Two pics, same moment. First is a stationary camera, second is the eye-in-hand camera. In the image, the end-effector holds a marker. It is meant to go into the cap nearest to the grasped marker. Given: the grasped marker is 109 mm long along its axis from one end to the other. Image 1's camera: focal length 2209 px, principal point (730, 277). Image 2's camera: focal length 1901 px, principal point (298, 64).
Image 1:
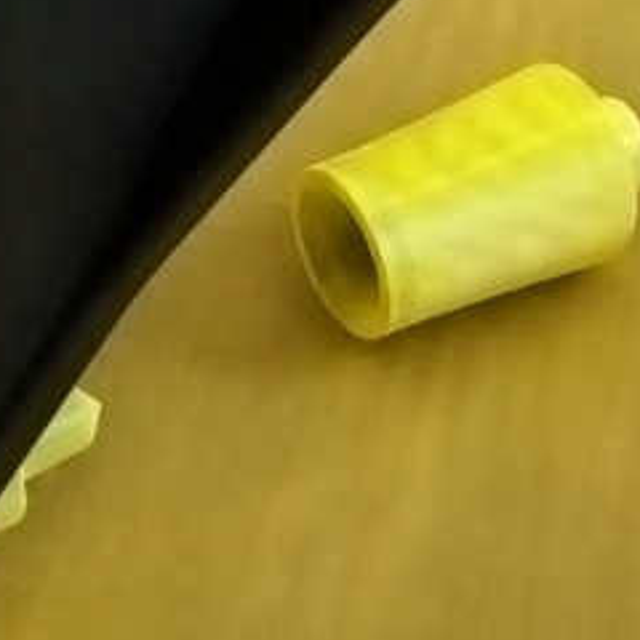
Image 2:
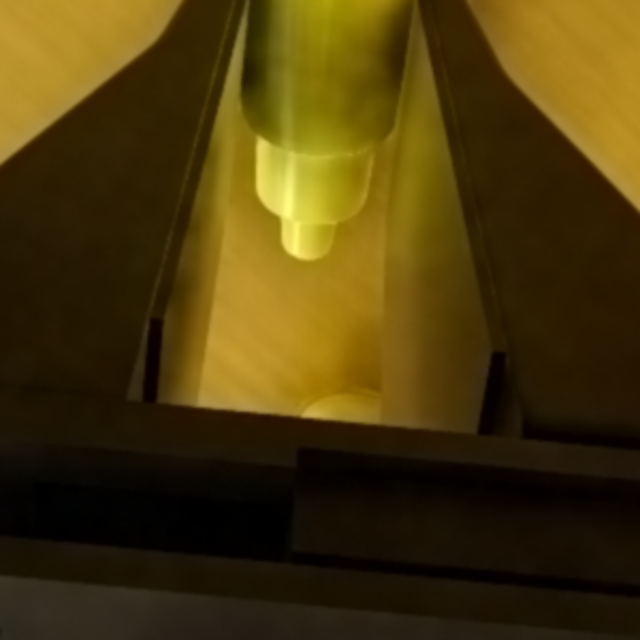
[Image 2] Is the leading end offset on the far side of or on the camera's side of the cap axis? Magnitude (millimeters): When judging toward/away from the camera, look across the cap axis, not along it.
2.2 mm to the camera's side
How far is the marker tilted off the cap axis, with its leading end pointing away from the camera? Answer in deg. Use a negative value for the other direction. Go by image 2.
1
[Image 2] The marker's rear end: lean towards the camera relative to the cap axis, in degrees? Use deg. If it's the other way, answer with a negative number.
1
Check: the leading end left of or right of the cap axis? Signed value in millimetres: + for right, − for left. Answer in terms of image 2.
-7.8
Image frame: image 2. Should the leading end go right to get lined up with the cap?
Yes
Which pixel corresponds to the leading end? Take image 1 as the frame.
(100, 403)
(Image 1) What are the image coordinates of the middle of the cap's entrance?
(338, 255)
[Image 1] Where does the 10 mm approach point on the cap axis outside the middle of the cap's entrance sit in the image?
(234, 296)
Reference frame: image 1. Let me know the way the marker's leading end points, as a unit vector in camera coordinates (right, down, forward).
[0.76, -0.35, 0.56]
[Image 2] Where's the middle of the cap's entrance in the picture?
(354, 431)
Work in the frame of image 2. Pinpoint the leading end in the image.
(305, 258)
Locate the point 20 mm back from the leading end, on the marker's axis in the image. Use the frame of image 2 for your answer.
(319, 104)
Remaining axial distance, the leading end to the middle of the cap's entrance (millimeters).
25.7 mm
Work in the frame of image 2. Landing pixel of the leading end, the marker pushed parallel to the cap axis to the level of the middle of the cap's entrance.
(285, 436)
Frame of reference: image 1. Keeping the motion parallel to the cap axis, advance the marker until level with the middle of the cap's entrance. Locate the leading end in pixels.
(388, 284)
